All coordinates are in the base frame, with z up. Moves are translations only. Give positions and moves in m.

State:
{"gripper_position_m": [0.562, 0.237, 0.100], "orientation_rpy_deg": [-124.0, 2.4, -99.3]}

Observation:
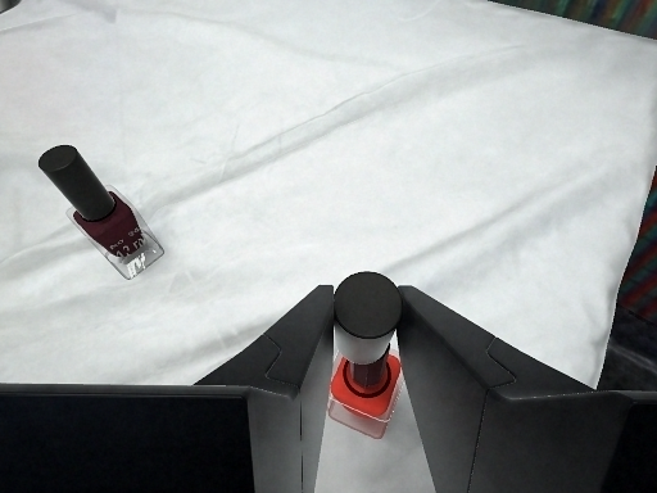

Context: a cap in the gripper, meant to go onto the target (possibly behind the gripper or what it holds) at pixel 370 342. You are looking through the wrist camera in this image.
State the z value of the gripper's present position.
0.100
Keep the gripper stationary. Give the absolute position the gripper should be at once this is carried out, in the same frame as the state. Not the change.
[0.562, 0.237, 0.100]
